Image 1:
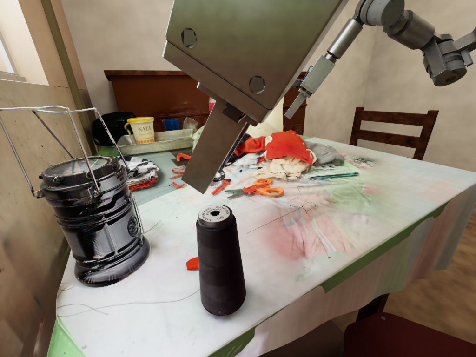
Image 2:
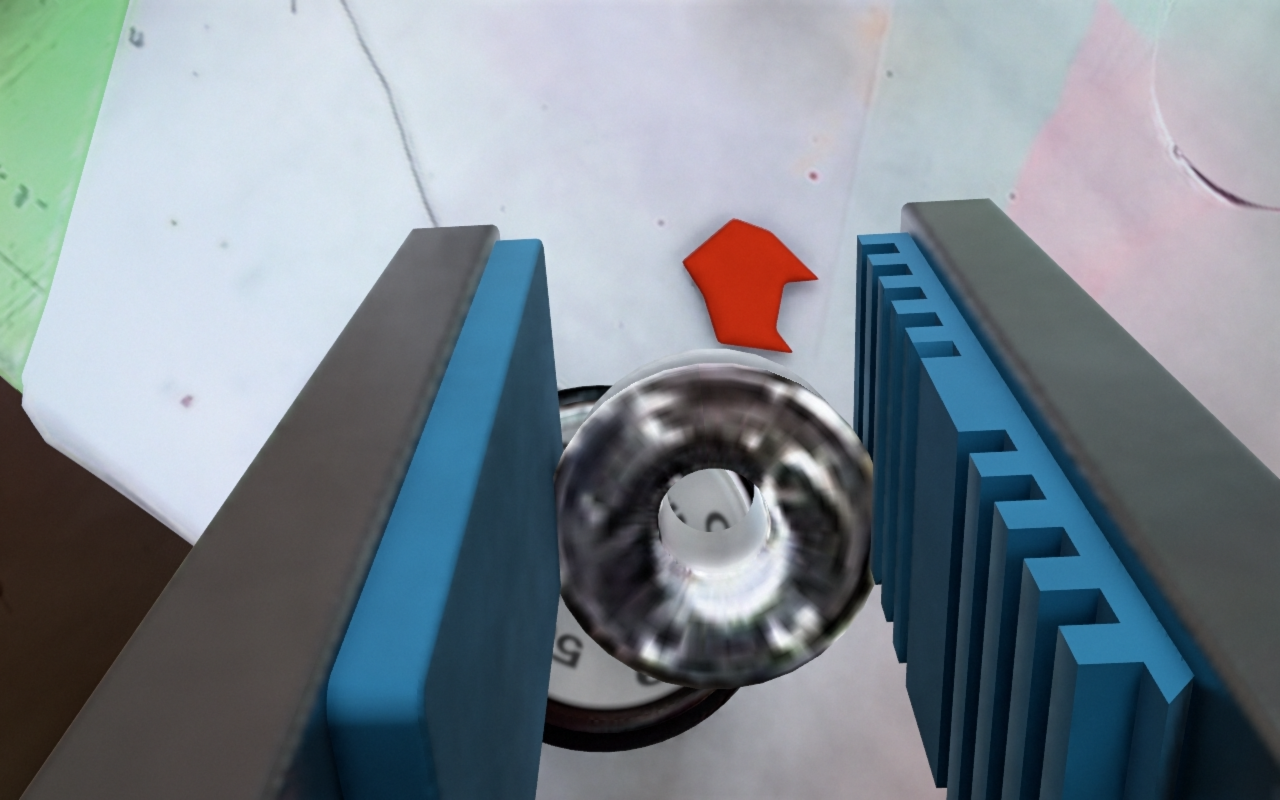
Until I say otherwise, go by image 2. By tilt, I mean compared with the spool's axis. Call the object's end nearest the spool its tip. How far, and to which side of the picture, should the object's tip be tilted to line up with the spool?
6° to the left
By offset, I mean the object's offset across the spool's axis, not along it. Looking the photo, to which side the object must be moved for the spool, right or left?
Left
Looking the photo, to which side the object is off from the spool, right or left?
Right
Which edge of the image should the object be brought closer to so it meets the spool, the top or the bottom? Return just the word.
bottom
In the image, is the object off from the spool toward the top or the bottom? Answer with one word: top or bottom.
top
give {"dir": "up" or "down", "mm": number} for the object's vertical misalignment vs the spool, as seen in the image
{"dir": "up", "mm": 5}
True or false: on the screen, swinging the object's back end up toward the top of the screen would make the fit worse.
False
